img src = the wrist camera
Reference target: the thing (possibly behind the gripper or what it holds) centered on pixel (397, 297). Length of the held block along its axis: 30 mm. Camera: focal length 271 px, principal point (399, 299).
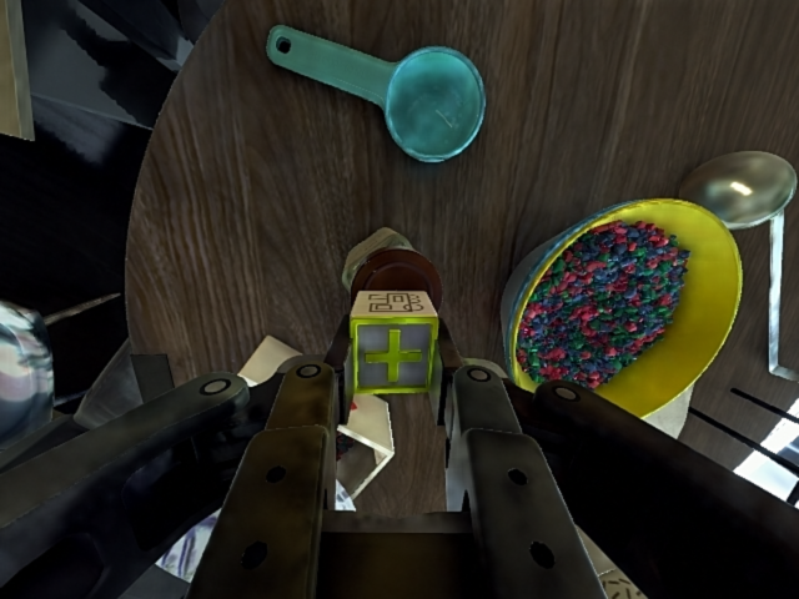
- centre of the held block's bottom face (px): (391, 322)
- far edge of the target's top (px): (411, 338)
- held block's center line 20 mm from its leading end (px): (392, 343)
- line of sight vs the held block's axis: 23°
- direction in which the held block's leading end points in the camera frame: [-0.04, -0.31, 0.95]
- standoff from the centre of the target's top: 11 mm
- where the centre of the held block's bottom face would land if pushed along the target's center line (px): (389, 314)
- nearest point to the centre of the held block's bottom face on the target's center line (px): (400, 304)
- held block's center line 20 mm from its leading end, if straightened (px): (397, 343)
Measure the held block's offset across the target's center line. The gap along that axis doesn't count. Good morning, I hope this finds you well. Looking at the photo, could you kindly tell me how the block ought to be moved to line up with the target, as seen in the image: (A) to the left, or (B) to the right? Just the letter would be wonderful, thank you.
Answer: B
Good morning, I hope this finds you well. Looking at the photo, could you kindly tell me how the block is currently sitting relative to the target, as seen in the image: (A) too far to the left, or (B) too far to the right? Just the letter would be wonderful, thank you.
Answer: A
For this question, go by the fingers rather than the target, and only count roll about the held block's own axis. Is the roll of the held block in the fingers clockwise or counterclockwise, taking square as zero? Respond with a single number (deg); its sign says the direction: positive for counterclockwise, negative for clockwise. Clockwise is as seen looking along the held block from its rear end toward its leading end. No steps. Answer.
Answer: 2
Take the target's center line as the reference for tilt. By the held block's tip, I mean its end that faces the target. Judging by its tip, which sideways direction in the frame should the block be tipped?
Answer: Left
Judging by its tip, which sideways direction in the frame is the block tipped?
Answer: Right
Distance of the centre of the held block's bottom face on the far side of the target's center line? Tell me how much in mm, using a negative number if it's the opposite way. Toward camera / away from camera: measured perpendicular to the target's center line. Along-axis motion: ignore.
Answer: 6
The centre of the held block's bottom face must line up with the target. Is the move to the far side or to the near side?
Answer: near side
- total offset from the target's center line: 9 mm
